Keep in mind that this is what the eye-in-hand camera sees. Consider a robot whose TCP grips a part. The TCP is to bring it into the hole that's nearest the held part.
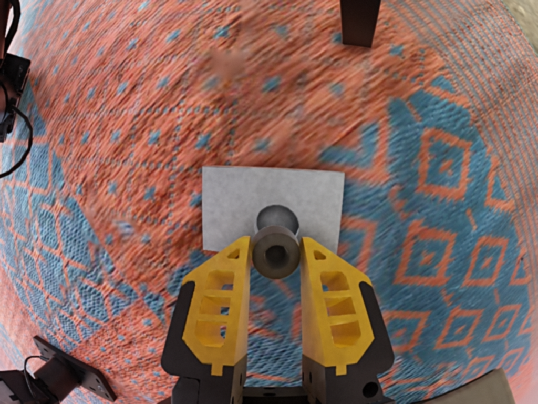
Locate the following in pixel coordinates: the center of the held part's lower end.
[274, 248]
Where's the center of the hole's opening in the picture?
[276, 226]
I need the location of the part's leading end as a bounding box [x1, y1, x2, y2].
[249, 224, 298, 271]
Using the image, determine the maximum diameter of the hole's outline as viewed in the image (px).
45 px
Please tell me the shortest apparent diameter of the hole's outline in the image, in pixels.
43 px
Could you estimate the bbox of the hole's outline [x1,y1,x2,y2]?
[254, 204, 298, 248]
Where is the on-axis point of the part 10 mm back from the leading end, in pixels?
[276, 255]
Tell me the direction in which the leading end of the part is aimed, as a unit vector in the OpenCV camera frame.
[-0.06, -0.11, 0.99]
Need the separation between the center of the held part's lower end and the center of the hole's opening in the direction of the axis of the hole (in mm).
17.9 mm
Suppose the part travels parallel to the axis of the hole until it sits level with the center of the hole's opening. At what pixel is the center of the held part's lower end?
[277, 238]
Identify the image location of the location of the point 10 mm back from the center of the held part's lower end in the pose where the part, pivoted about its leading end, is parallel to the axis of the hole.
[271, 256]
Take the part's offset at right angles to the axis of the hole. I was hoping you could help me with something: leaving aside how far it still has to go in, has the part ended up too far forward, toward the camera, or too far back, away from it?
back
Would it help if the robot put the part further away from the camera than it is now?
No
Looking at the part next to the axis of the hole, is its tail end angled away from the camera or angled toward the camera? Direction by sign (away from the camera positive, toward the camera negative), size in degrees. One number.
-6
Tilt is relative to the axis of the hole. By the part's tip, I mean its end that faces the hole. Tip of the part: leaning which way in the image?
Left
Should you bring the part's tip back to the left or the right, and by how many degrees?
The right, 10°
